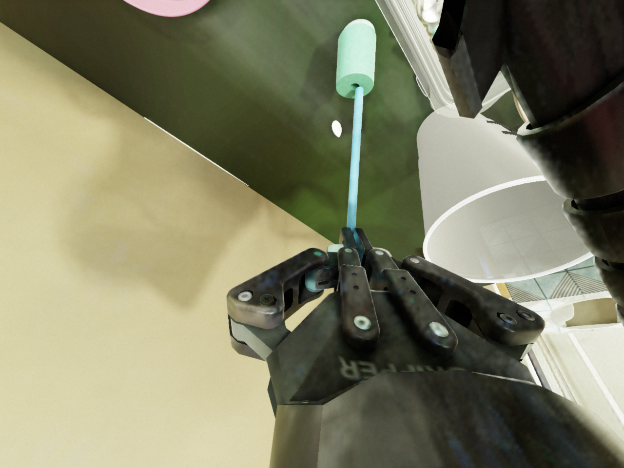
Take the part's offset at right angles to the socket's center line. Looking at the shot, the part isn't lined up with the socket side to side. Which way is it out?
Right
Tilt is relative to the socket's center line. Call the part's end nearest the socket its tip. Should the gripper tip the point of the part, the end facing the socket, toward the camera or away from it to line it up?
Toward the camera
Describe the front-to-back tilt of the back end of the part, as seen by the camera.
Leaning toward the camera
